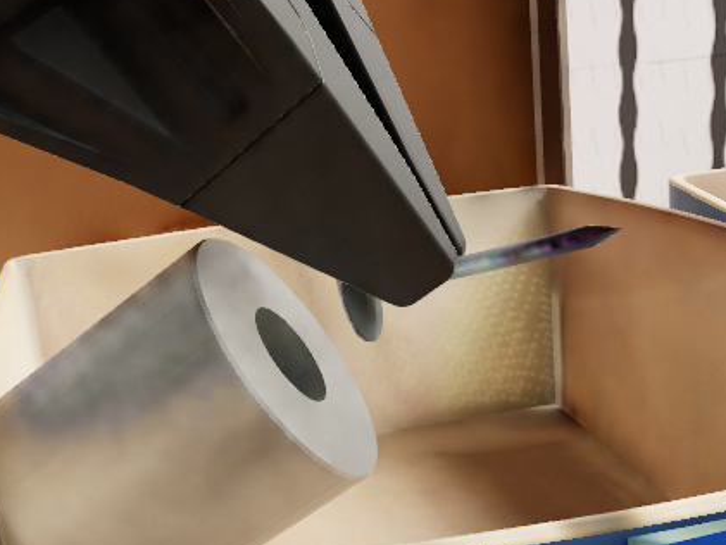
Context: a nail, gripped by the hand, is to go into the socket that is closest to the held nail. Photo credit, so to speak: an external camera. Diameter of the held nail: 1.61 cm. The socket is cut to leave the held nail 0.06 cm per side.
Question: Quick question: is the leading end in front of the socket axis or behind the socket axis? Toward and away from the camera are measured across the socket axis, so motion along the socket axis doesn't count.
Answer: Behind
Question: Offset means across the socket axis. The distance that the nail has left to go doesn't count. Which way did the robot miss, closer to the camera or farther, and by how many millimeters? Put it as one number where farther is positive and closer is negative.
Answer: +2.8 mm
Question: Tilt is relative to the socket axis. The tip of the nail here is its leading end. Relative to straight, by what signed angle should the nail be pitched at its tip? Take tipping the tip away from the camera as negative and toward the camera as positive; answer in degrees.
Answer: +7°
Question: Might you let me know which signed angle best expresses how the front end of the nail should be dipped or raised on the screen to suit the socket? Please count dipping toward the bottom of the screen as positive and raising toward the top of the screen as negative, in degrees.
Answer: +21°
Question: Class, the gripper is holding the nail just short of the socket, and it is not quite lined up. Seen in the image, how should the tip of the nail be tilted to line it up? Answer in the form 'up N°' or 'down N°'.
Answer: down 21°
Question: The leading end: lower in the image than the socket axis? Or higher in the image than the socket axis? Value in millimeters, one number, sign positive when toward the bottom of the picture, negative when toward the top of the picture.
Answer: -2.3
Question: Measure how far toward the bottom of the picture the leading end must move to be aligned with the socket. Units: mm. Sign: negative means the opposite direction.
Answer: 2.3
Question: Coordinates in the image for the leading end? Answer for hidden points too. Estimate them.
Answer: (350, 292)
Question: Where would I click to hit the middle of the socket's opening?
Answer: (291, 353)
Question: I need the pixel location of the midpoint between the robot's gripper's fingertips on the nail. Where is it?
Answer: (433, 283)
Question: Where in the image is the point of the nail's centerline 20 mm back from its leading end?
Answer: (477, 260)
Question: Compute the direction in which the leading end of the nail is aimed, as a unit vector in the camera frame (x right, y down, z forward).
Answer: [-0.88, 0.20, 0.42]
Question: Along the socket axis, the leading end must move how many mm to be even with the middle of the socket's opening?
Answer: 12.5 mm
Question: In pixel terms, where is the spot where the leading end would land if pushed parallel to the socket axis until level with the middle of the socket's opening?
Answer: (286, 338)
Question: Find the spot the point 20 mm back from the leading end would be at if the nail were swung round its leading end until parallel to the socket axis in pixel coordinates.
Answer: (459, 213)
